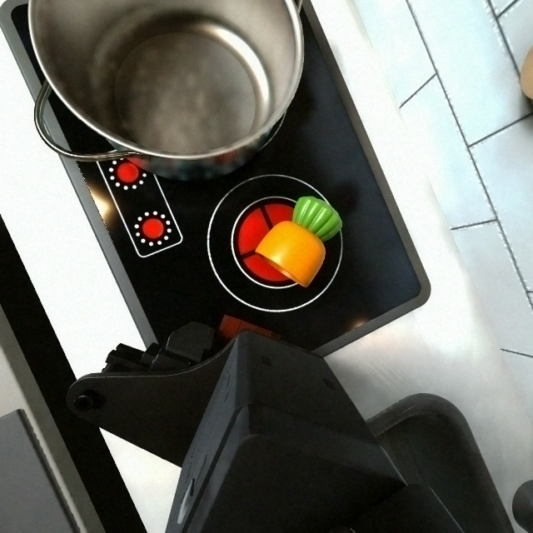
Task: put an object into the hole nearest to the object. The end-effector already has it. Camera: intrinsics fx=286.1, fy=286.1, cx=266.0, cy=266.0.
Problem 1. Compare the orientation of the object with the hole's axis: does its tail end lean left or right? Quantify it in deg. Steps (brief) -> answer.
Leading end at (253, 324)
10 mm back along its center line: (246, 343)
If it were straight, that would be at (242, 340)
The difference has a component of 4.8 px right
At about 1.9 px/mm, that's 4.8 / 1.9 = 2.5 mm
Its tail end leans asin(2.5 / 10) = 14° that way, so its leading end points left
Answer: right, 14°
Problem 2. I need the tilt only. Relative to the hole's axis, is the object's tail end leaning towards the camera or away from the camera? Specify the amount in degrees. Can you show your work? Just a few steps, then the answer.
If it were straight, the object would be seen about 99° from end-on
It's seen about 88° from end-on
Its tail end leans 99 - 88 = 11° towards the camera, so its leading end points away from the camera
Answer: towards, 11°
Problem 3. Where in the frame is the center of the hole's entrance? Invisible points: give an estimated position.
(280, 269)
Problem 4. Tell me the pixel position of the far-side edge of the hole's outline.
(279, 271)
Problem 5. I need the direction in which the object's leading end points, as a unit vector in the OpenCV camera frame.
[0.35, -0.91, 0.24]
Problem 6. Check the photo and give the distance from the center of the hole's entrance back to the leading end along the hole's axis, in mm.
33.4 mm
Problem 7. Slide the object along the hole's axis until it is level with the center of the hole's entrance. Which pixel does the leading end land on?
(289, 273)
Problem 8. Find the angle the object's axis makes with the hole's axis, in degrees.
18°
